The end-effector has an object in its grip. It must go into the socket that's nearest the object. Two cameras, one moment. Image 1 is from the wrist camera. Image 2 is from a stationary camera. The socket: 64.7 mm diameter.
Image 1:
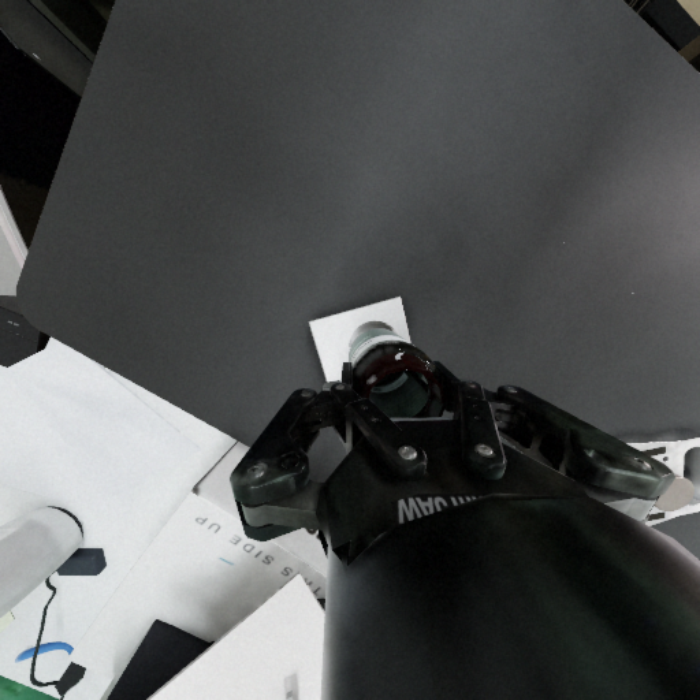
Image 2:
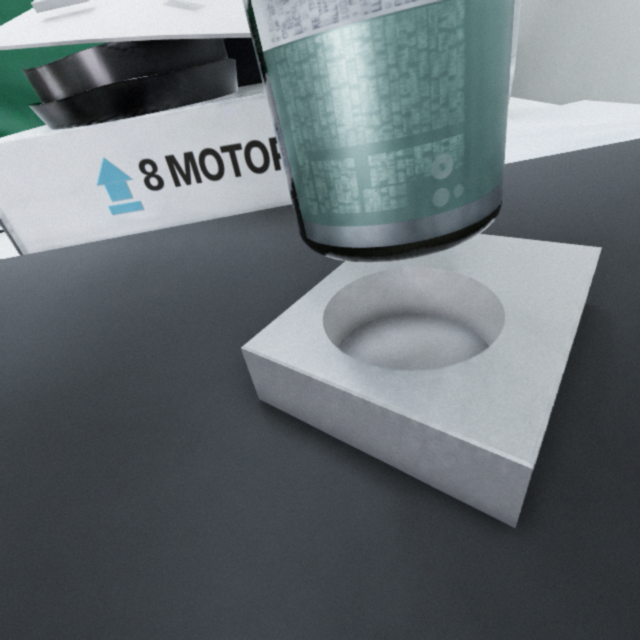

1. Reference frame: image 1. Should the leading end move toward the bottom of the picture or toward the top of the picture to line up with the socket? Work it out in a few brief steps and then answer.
Leading end at [377, 356], socket at [374, 346]
Gap along the axis ≈ 32.2 mm
Pushed straight in, it lands at [373, 350]
Its miss has a component of 4.3 px toward the bottom of the picture
Scale that way ≈ 0.78 px/mm
Offset = 4.3 / 0.78 = 5.5 mm
Answer: Up
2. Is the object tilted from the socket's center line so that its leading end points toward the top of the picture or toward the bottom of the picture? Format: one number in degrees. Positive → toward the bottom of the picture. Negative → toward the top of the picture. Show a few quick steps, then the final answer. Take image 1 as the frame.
Leading end at [377, 356]
50 mm back along its center line: [385, 370]
If it were straight, that would be at [384, 367]
The difference has a component of 3.0 px toward the bottom of the picture
At about 1.11 px/mm, that's 3.0 / 1.11 = 2.7 mm
Its back end leans asin(2.7 / 50) = 3° that way, so its leading end points toward the top of the picture
Answer: -3
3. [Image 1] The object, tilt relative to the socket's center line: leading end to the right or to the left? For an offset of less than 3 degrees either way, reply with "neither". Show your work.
Leading end at [377, 356]
50 mm back along its center line: [385, 370]
If it were straight, that would be at [384, 367]
The difference has a component of 1.0 px to the right
At about 1.14 px/mm, that's 1.0 / 1.14 = 0.9 mm
Its back end leans asin(0.9 / 50) = 1° that way, so its leading end points to the left
Answer: neither
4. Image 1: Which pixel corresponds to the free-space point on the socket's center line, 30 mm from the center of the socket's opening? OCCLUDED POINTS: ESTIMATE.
[377, 350]
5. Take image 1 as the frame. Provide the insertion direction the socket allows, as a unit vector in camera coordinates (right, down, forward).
[0.00, -0.17, 0.98]
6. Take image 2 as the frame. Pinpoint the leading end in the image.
[395, 223]
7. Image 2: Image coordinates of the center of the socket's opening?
[408, 309]
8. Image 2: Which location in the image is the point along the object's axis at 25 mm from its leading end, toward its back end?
[387, 143]
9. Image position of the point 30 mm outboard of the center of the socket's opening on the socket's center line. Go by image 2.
[406, 234]
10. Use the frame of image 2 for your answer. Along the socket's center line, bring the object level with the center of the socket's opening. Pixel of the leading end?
[398, 303]
